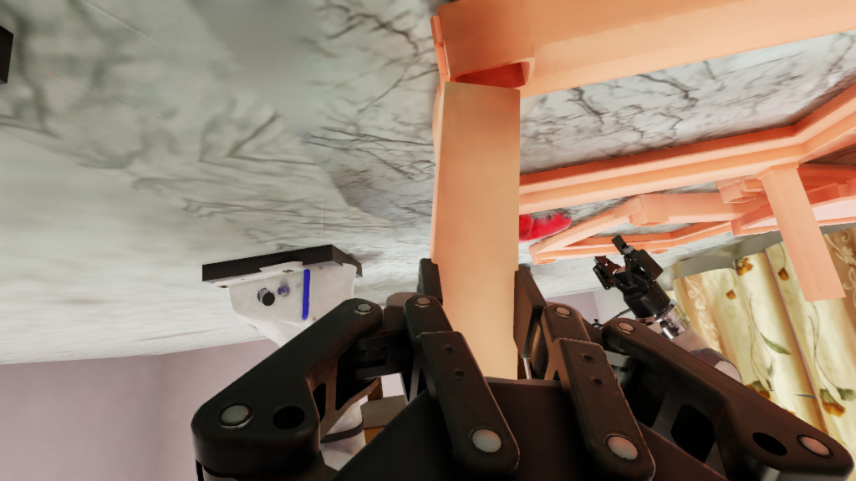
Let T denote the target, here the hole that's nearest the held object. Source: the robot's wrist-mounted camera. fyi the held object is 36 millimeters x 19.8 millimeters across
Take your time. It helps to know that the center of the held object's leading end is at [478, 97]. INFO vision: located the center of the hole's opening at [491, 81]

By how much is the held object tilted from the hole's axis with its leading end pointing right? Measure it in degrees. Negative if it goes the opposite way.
11
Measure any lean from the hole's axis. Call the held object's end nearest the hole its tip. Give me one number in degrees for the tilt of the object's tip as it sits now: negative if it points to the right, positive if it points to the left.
-11°
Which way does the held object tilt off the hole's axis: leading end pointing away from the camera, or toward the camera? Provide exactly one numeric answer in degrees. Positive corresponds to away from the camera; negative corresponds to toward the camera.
4
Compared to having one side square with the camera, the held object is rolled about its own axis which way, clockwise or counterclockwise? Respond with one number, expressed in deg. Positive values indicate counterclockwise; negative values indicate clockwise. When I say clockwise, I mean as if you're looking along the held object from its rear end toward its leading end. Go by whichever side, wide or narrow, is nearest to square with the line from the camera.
-10
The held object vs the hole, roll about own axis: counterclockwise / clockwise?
Clockwise
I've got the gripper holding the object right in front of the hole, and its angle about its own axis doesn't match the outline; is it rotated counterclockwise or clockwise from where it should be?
It's rotated 14° clockwise from where it should be.
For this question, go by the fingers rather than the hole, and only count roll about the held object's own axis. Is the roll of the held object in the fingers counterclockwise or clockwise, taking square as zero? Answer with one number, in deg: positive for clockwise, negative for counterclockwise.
0
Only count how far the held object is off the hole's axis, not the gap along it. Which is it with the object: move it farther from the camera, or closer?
Move it farther from the camera, 4 mm.
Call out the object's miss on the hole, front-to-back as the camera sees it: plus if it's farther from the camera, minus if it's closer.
-4 mm
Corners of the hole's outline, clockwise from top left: [452, 76], [531, 59], [527, 85], [456, 100]
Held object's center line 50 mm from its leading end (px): [474, 195]
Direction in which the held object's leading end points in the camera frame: [0.07, -0.96, 0.25]
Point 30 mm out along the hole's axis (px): [502, 135]
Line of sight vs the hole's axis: 56 degrees
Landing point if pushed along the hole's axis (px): [475, 80]
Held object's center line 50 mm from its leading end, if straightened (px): [497, 194]
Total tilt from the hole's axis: 12 degrees
